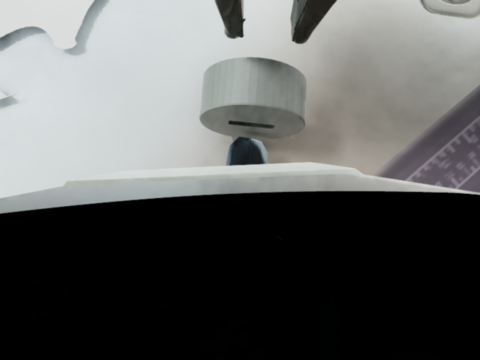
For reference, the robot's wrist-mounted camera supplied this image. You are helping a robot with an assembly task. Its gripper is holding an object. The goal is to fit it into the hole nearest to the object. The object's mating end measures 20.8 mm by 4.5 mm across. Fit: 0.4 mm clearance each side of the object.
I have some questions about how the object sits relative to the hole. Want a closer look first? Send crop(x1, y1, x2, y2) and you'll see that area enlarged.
crop(200, 90, 300, 190)
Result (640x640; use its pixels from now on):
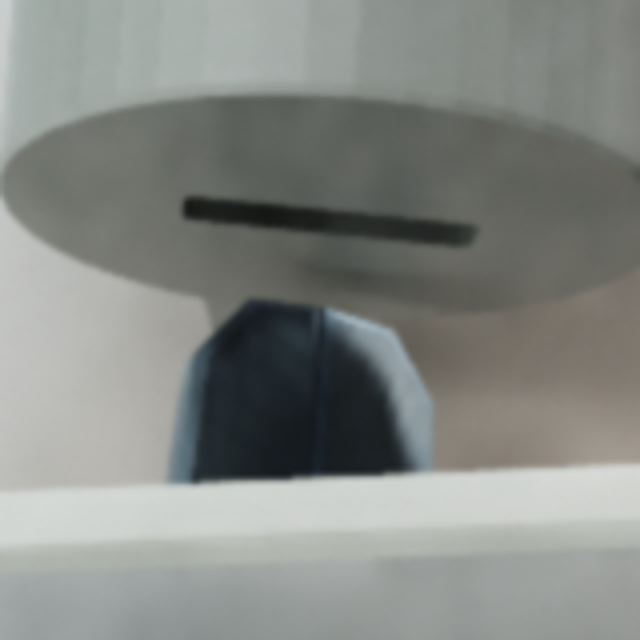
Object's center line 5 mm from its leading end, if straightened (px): (309, 374)
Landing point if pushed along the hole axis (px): (317, 272)
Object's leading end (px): (314, 313)
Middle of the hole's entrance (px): (330, 222)
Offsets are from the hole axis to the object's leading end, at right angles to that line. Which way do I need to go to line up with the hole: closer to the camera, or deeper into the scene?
Closer to the camera.
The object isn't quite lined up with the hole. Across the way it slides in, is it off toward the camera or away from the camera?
away
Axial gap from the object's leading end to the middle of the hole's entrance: 3.4 mm
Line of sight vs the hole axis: 71 deg
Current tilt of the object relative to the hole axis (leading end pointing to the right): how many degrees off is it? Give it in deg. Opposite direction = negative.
0
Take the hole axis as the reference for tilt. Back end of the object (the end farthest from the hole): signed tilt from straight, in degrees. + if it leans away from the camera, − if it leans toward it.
-8°
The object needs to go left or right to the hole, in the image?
Right
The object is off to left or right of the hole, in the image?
Left
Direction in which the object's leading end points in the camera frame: [0.07, -0.95, 0.29]
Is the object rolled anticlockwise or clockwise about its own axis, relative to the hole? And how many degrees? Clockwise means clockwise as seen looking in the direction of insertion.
Clockwise, 15 deg
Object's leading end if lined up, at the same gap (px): (326, 266)
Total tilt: 8 deg
